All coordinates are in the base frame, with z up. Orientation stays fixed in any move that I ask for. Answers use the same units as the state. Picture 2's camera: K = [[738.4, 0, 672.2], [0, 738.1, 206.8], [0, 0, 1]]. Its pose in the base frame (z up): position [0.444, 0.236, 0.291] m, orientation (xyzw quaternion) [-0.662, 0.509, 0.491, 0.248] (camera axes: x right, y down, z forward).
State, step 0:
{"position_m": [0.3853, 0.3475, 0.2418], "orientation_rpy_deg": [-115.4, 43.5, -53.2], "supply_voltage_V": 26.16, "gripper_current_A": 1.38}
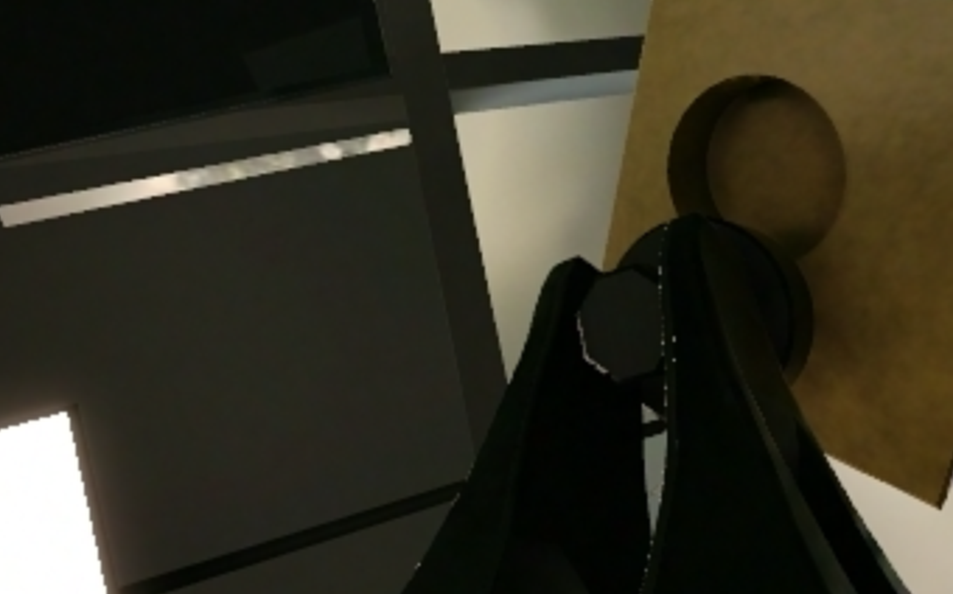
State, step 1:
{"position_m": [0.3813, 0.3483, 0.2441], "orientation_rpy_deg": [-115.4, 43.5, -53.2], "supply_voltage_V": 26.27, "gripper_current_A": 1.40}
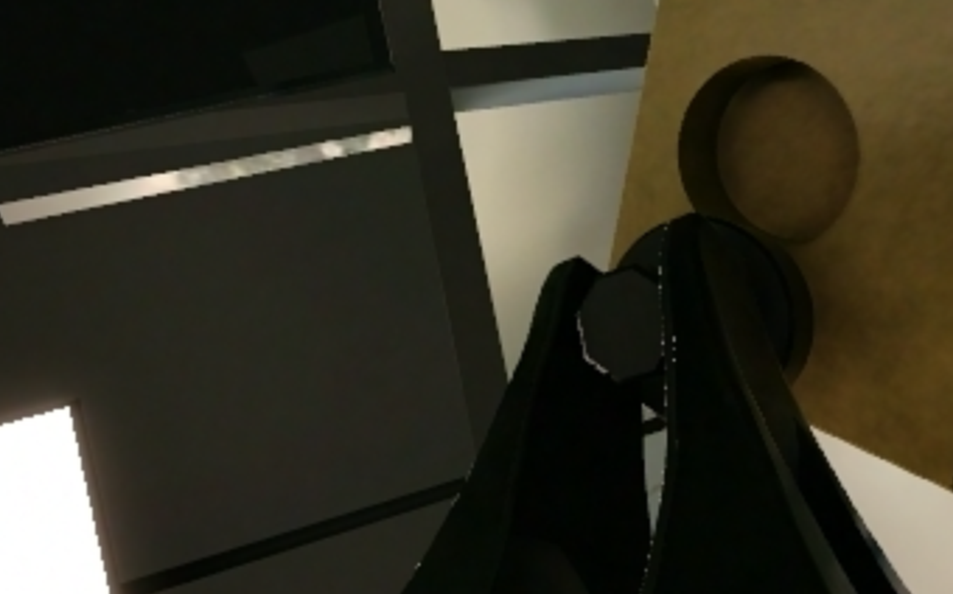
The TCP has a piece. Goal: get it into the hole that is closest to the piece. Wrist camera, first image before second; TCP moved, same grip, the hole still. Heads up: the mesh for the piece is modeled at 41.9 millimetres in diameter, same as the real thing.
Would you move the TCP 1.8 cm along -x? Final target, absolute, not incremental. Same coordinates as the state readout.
[0.3633, 0.3483, 0.2441]

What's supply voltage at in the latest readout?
26.27 V
